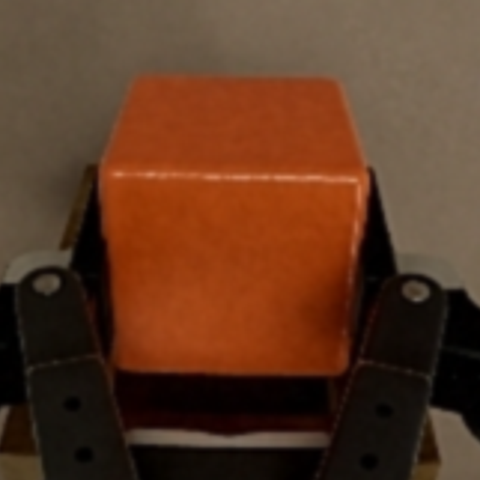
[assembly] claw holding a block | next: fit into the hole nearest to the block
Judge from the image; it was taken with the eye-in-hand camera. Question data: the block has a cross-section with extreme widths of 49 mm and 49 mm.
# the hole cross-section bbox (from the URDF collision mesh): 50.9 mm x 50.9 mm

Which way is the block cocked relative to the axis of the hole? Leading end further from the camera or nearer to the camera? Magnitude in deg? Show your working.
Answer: Leading end at [232, 308]
30 mm back along its center line: [234, 196]
If it were straight, that would be at [234, 201]
The difference has a component of 4.7 px further from the camera
At about 2.56 px/mm, that's 4.7 / 2.56 = 1.8 mm
Its tail end leans asin(1.8 / 30) = 3° that way, so its leading end points nearer to the camera
Answer: 3° nearer
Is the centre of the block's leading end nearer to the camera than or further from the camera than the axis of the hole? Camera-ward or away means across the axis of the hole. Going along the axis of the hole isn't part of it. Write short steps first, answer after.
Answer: Leading end at [232, 308], hole at [221, 333]
Gap along the axis ≈ 5.9 mm
Pushed straight in, it lands at [232, 327]
Its miss has a component of 6.1 px further from the camera
Scale that way ≈ 2.84 px/mm
Offset = 6.1 / 2.84 = 2.1 mm
Answer: further
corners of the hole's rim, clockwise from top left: [126, 265], [320, 268], [338, 414], [98, 409]
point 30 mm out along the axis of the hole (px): [221, 229]
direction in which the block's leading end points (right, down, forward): [-0.01, 0.89, 0.45]
